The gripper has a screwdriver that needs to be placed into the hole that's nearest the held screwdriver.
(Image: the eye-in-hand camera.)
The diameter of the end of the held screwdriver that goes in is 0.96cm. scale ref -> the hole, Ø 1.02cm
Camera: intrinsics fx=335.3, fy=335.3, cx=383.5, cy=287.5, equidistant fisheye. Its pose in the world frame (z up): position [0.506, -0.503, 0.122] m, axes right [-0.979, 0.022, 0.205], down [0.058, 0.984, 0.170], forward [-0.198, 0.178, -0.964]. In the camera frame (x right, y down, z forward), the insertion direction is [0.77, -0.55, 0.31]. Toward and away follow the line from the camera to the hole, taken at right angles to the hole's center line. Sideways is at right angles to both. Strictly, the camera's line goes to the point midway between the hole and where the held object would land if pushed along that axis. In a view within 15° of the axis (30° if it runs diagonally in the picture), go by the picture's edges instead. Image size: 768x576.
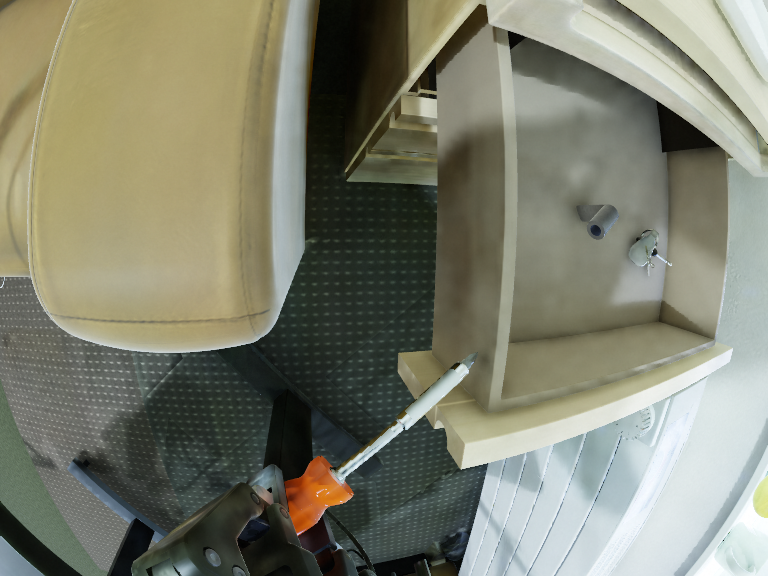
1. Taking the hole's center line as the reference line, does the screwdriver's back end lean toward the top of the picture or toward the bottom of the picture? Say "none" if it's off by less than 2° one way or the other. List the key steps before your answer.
Leading end at (478, 352)
50 mm back along its center line: (414, 411)
If it were straight, that would be at (413, 409)
The difference has a component of 2.3 px toward the bottom of the picture
At about 1.83 px/mm, that's 2.3 / 1.83 = 1.3 mm
Its back end leans asin(1.3 / 50) = 1° that way, so its leading end points toward the top of the picture
Final answer: none
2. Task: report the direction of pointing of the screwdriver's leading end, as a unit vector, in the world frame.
[-0.84, -0.49, -0.24]
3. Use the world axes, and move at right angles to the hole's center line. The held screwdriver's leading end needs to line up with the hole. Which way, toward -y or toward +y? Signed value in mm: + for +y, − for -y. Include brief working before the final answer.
Move toward the bottom of the picture ≈ 0.1 mm, along [-0.51, 0.65, 0.56]
Move away from the viewer ≈ -2.0 mm, along [-0.12, 0.60, -0.79]
y: 0.1 × 0.65 + -2.0 × 0.6 = -1.1 mm
Final answer: -1.1
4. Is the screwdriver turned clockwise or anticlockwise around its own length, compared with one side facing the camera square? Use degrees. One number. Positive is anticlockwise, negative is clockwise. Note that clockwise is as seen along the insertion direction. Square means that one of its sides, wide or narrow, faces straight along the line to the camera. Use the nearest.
+16
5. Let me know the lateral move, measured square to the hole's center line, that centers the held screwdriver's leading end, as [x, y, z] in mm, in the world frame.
[0.2, -1.2, 1.7]
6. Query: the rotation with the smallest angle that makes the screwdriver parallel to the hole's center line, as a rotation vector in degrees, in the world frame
[0, 1, -1]
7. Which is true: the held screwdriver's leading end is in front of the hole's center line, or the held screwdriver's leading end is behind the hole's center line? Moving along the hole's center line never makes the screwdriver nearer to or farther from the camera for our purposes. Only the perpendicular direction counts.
behind
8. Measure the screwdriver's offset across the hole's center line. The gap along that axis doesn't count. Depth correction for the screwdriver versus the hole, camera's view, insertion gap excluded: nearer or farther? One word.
nearer
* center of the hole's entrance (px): (595, 230)
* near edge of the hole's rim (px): (598, 226)
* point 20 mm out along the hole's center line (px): (585, 242)
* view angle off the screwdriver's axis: 67°
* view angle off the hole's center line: 38°
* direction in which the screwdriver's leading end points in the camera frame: [0.76, -0.57, 0.31]
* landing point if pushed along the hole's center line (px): (594, 231)
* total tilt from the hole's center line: 1°
